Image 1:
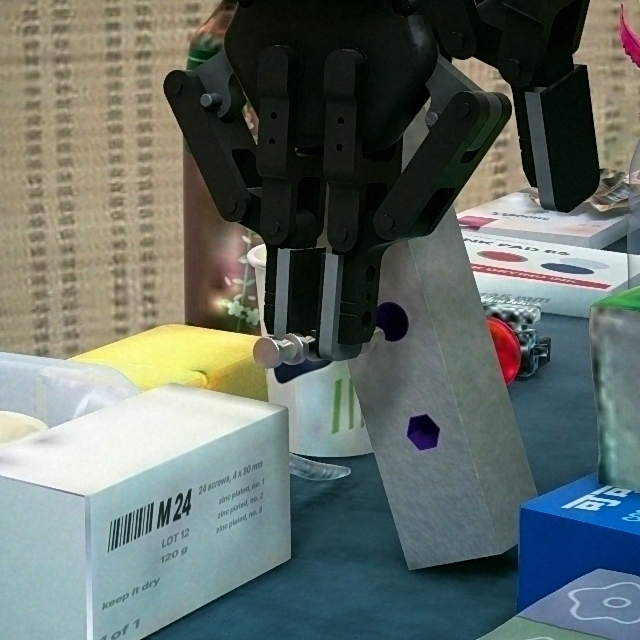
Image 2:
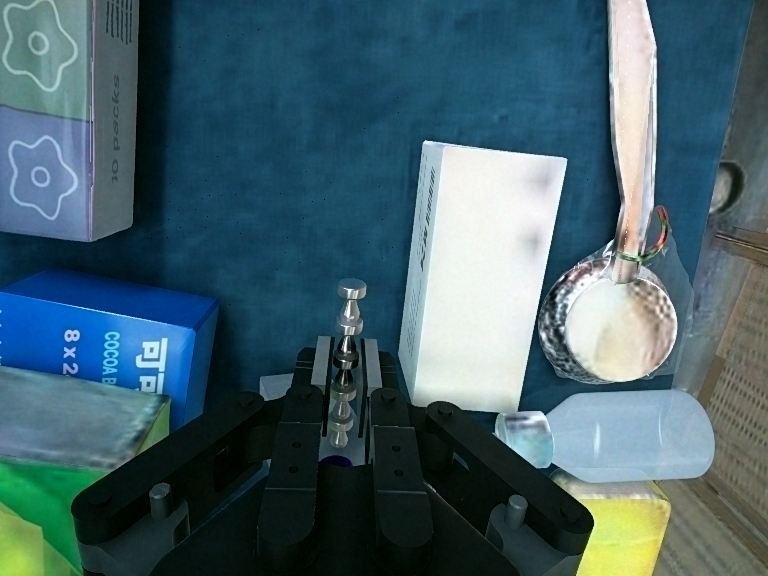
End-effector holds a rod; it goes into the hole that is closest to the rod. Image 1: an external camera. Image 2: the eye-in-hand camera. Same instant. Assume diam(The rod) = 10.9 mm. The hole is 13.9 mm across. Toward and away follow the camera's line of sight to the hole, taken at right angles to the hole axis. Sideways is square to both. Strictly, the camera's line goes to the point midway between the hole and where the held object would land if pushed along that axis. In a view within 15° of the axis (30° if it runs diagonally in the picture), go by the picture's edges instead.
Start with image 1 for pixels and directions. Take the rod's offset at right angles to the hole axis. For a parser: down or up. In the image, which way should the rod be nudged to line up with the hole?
up

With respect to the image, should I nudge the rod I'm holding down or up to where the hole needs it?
up

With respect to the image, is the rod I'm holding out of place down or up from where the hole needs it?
down

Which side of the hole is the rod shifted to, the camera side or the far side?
The far side, 2.3 mm.

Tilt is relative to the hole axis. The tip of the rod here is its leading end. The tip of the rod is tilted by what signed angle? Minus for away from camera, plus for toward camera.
-3°

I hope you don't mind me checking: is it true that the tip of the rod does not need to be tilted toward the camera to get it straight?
No

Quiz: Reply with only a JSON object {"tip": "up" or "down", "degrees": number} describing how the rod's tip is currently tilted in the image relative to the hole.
{"tip": "down", "degrees": 7}
